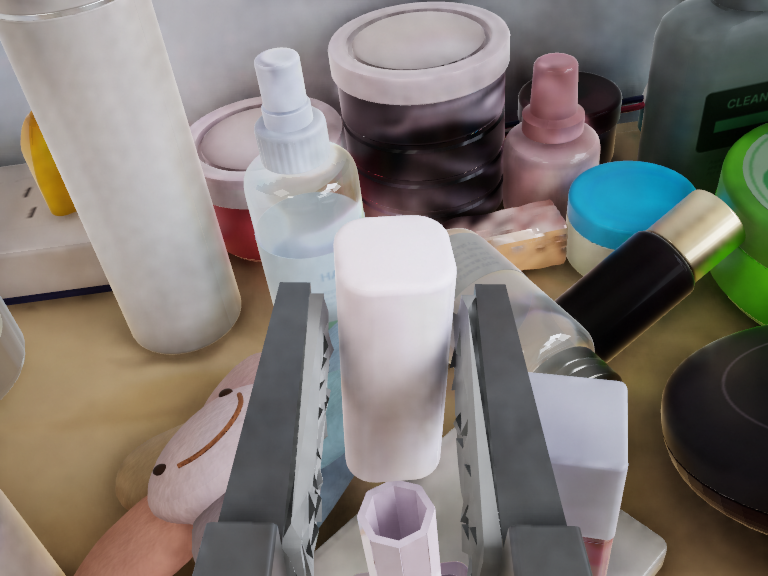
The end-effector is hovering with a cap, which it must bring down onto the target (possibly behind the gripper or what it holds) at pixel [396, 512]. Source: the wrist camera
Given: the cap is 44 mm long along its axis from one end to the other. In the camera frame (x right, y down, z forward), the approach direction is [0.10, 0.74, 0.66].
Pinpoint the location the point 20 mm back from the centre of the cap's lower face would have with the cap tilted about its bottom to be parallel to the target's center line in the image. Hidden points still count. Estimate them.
[379, 363]
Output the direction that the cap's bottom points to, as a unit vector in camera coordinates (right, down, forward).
[0.00, 0.74, 0.68]
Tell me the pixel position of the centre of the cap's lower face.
[391, 442]
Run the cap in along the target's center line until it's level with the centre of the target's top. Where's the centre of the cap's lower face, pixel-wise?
[398, 492]
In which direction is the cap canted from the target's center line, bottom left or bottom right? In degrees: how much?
6° left
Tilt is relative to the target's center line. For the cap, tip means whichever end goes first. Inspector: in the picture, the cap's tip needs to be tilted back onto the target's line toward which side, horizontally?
Right
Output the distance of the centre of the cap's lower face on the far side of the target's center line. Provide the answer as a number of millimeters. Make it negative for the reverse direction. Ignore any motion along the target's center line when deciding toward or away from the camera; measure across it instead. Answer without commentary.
4.1
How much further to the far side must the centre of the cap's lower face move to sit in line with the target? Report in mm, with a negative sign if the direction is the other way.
-4.1
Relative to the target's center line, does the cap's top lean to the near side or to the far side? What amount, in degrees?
2° to the near side
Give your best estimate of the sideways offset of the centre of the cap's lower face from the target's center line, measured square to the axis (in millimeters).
4.2
